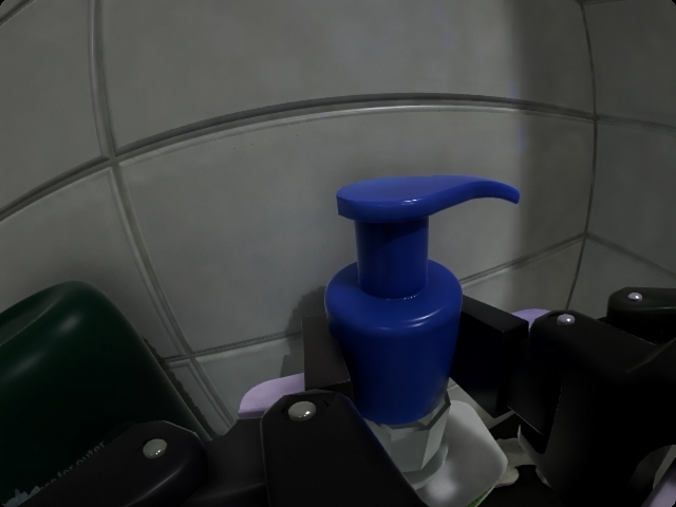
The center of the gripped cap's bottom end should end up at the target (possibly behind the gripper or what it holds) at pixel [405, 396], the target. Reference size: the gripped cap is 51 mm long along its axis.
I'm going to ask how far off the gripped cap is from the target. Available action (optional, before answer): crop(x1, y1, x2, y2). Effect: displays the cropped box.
crop(180, 97, 590, 507)
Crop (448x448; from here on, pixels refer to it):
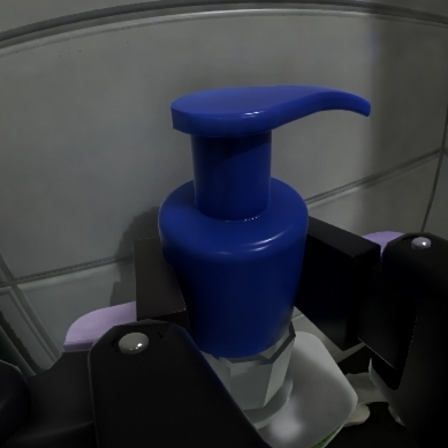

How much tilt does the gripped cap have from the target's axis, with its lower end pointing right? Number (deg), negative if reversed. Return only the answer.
-1.1

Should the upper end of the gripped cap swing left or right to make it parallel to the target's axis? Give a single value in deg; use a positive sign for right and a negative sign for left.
-1.1

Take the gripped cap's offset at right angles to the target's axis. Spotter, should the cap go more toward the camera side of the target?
Yes

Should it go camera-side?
Yes.
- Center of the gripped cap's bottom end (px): x=232, y=307
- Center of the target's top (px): x=245, y=326
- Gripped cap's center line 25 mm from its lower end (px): x=233, y=228
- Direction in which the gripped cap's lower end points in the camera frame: [0.11, 0.90, 0.43]
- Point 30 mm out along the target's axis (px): x=248, y=231
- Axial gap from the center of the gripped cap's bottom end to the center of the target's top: 3.0 mm
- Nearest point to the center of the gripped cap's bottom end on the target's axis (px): x=246, y=319
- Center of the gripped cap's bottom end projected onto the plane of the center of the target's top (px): x=232, y=314
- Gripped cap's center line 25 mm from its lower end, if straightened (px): x=230, y=228
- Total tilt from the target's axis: 1.1 deg
